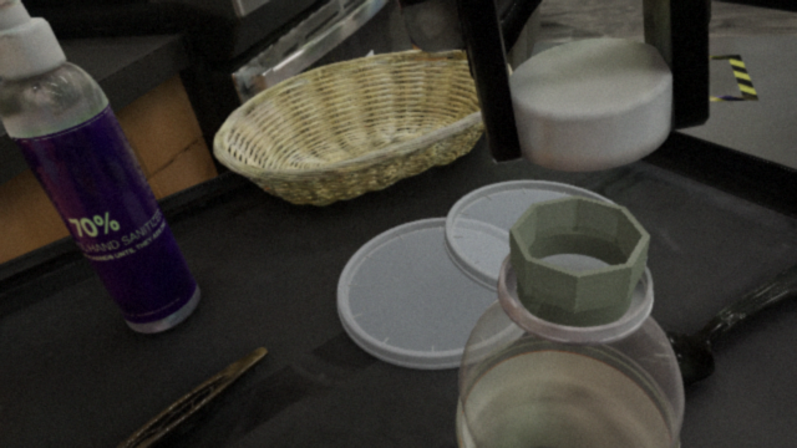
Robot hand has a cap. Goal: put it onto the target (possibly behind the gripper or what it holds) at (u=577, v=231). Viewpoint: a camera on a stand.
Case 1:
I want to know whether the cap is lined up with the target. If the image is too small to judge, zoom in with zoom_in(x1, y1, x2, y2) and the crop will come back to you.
zoom_in(427, 0, 797, 370)
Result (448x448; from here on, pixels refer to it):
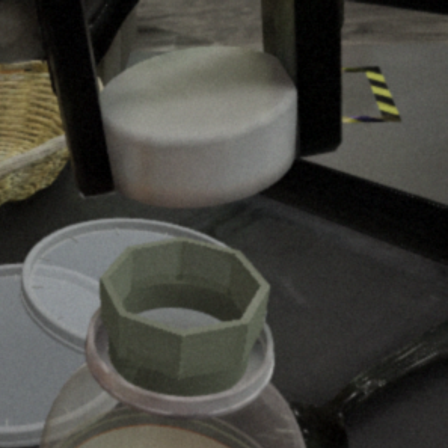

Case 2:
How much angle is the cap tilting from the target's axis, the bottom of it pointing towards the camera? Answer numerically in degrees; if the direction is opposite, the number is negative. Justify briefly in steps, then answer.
If it were straight, the cap would be seen about 63° from end-on
It's seen about 57° from end-on
Its top leans 63 - 57 = 6° closer to the camera, so its bottom points farther from the camera
Final answer: -6

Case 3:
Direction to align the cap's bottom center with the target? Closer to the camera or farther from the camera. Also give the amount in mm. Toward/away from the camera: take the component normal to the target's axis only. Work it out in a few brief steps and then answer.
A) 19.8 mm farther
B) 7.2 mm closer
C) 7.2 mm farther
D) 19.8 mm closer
Bottom at [194, 154], target at [182, 281]
Gap along the axis ≈ 15.2 mm
Pushed straight on, it lands at [189, 221]
Its miss has a component of 59.4 px farther from the camera
Scale that way ≈ 3.0 px/mm
Offset = 59.4 / 3.0 = 19.8 mm
Final answer: D

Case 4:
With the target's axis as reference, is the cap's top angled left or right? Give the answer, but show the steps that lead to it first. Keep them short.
Bottom at [194, 154]
10 mm back along its center line: [192, 107]
If it were straight, that would be at [198, 104]
The difference has a component of 5.9 px left
At about 5.86 px/mm, that's 5.9 / 5.86 = 1.0 mm
Its top leans asin(1.0 / 10) = 6° that way, so its bottom points right
Final answer: Left
